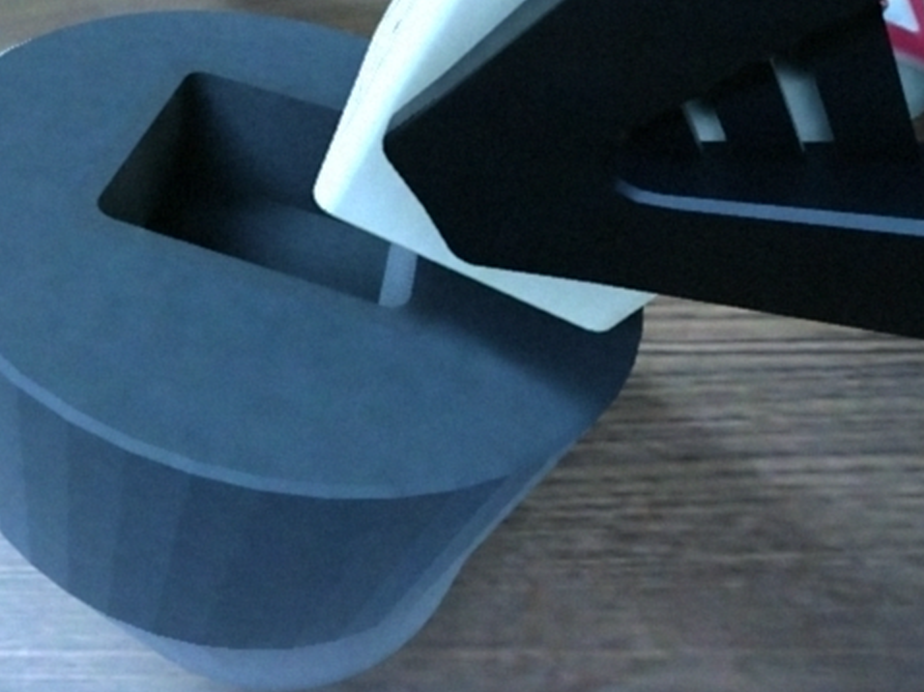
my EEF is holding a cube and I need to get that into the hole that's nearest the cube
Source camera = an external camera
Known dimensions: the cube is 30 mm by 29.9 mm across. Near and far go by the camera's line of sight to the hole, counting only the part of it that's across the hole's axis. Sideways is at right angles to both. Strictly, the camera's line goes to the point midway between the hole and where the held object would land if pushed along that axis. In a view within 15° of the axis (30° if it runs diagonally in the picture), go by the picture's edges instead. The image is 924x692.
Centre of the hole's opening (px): (281, 170)
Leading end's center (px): (478, 167)
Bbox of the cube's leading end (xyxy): [306, 29, 617, 342]
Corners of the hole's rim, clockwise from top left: (191, 68), (435, 138), (407, 313), (88, 210)
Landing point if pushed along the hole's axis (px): (439, 245)
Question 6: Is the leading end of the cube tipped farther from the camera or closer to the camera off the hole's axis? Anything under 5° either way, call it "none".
Farther
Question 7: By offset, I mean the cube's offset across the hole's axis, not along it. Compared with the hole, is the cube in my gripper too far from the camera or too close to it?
It's too close to the camera.
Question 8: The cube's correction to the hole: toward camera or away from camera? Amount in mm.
Away from camera, 4.0 mm.
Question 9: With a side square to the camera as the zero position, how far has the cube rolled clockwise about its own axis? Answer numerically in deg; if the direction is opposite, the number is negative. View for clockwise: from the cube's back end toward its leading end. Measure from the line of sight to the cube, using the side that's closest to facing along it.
-17
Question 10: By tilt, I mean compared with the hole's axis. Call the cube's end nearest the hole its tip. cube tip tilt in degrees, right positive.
-9
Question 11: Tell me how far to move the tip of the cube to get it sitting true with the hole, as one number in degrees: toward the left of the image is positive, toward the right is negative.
-9°
